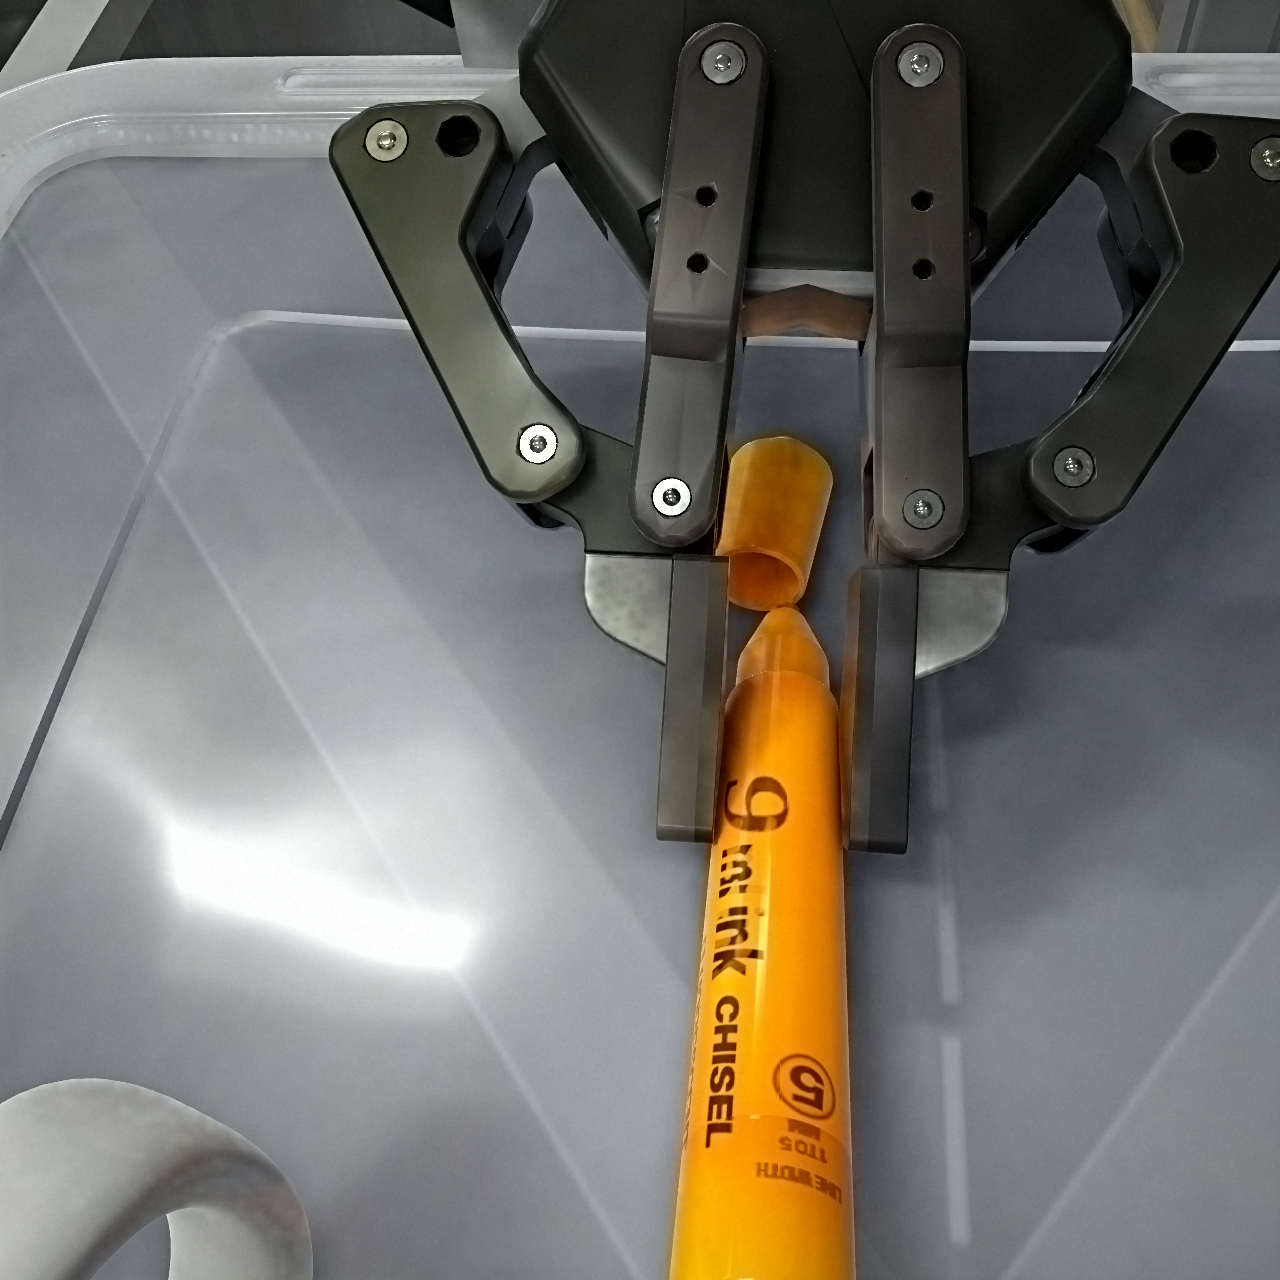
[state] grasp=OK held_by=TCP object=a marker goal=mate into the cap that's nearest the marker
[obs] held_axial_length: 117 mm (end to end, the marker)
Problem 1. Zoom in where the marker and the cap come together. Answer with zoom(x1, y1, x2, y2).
zoom(510, 520, 850, 860)
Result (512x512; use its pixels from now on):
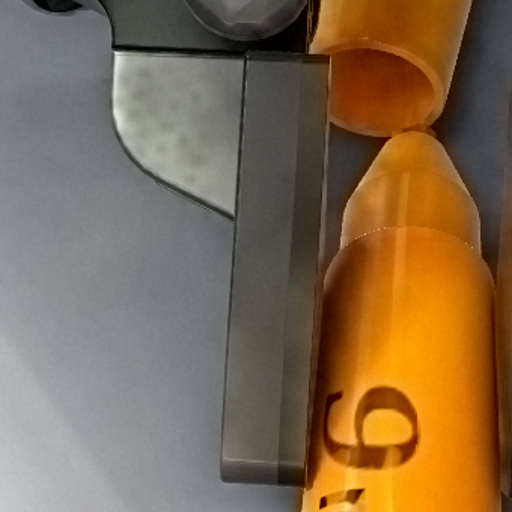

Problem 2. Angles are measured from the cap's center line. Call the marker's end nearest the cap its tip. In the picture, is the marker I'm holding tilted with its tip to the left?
Yes

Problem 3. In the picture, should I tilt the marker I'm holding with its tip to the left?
No

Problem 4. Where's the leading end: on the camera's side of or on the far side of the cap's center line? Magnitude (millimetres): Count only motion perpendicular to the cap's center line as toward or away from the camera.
0 mm

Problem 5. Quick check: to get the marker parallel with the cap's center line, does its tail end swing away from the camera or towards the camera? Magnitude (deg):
away, 13°

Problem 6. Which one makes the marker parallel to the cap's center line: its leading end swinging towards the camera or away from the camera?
towards

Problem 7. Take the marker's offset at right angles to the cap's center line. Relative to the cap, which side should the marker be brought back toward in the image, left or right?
Left

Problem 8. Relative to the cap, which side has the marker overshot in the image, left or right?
Right

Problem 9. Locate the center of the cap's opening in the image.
[372, 90]

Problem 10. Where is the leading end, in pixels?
[410, 129]

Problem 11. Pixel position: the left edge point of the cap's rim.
[311, 78]

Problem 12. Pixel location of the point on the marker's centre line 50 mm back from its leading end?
[397, 471]

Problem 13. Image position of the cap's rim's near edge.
[381, 50]

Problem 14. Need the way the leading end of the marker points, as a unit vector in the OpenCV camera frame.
[0.10, -0.63, 0.77]

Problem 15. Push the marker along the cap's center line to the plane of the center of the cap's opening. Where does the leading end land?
[415, 101]
